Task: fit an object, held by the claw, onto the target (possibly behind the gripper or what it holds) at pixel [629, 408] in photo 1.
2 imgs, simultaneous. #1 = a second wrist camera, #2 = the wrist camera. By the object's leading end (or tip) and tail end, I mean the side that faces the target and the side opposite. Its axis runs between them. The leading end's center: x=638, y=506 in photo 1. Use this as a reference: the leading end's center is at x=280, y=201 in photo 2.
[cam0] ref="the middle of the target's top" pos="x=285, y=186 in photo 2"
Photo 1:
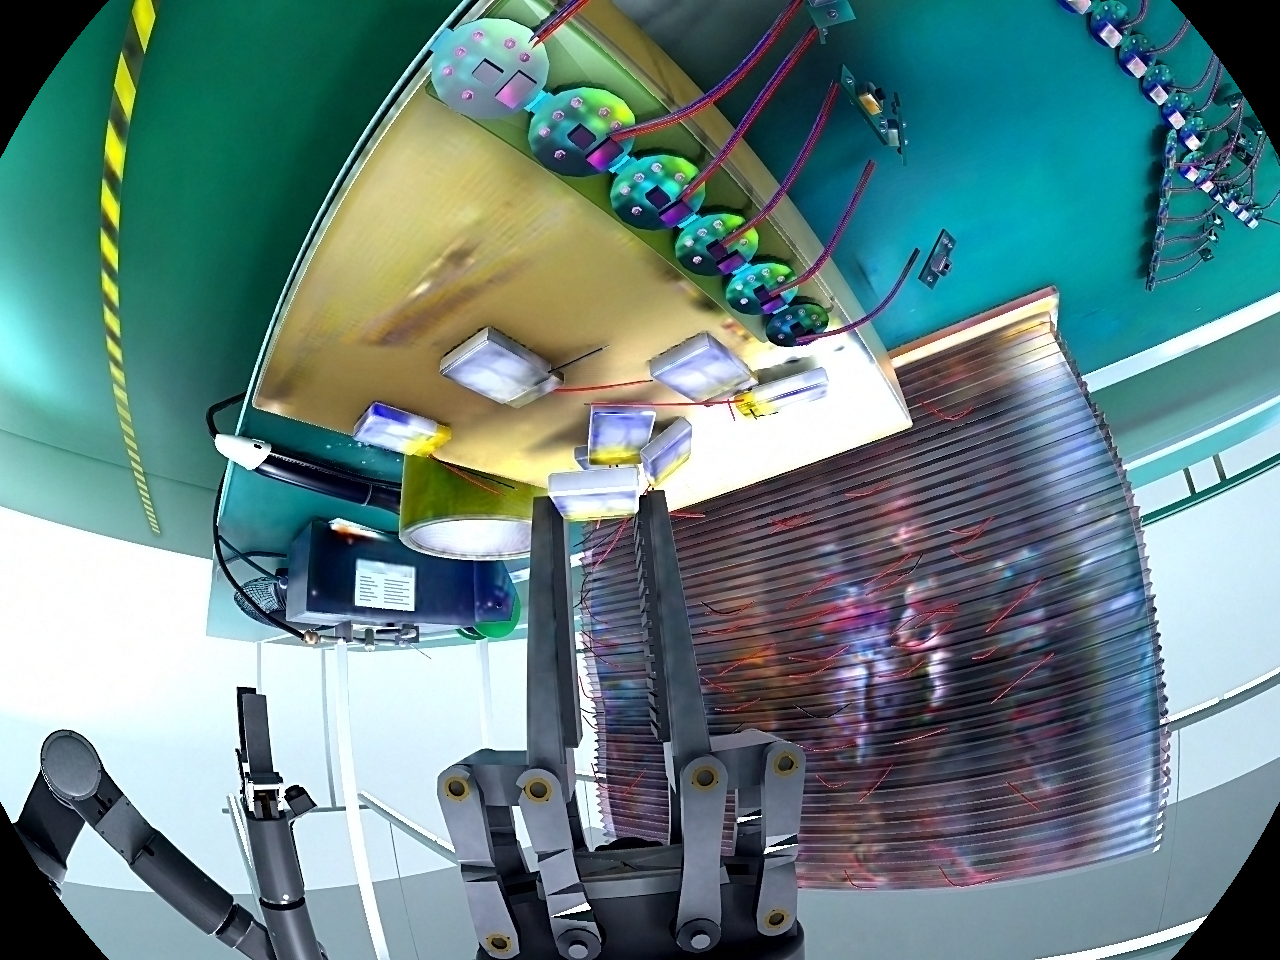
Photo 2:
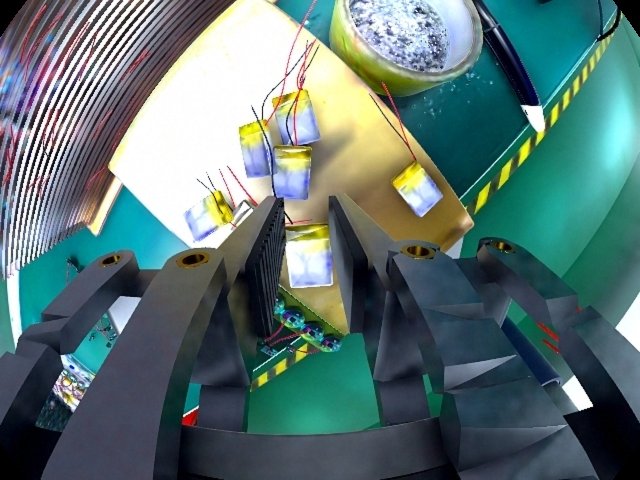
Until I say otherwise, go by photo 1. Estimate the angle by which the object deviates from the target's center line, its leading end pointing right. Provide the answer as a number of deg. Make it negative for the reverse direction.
1

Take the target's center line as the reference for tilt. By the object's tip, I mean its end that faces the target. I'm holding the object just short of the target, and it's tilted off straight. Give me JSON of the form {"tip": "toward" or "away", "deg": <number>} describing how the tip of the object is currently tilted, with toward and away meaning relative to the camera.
{"tip": "toward", "deg": 3}

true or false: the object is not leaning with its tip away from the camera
true
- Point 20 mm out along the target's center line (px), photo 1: x=635, y=465
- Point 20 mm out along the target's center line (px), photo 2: x=282, y=193
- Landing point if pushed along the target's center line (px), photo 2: x=286, y=187
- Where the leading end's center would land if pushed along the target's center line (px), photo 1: x=628, y=406
